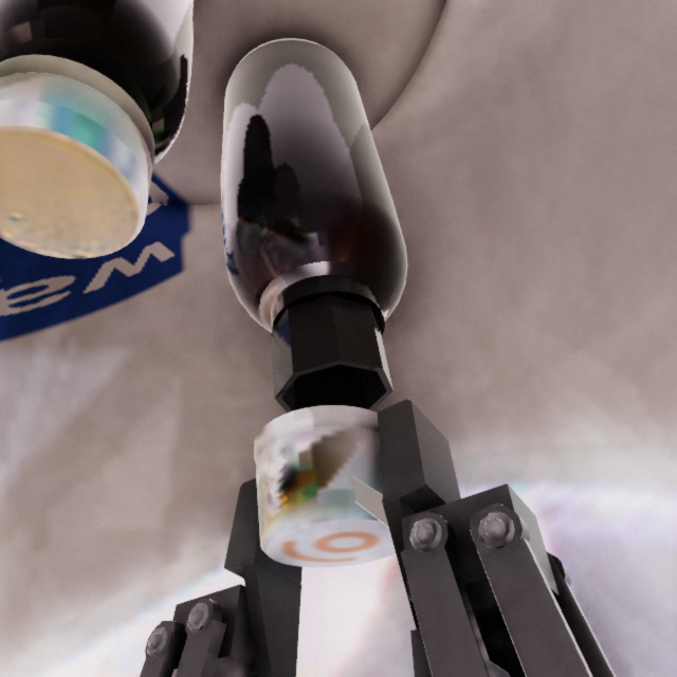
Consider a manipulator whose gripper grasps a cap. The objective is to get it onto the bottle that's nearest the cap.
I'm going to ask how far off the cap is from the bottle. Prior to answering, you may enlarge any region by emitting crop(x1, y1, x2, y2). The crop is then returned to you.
crop(190, 300, 520, 630)
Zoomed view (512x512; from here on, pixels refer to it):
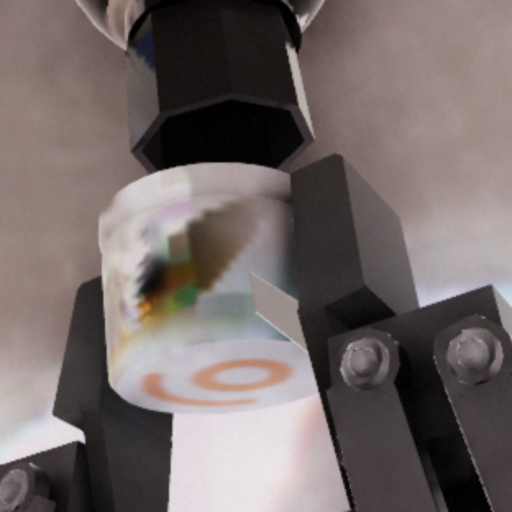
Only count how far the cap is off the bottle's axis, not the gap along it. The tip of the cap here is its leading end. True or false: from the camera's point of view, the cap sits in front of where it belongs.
False
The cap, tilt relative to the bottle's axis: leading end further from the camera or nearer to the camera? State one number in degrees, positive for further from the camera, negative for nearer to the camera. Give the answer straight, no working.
+3
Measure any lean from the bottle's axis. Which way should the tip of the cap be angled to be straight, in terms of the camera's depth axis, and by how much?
Toward the camera, 3°
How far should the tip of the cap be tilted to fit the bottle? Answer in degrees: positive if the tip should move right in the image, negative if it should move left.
-2°
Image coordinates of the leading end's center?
[214, 222]
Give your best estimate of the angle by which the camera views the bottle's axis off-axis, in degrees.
60 degrees
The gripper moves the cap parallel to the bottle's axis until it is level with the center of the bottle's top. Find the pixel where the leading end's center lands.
[206, 155]
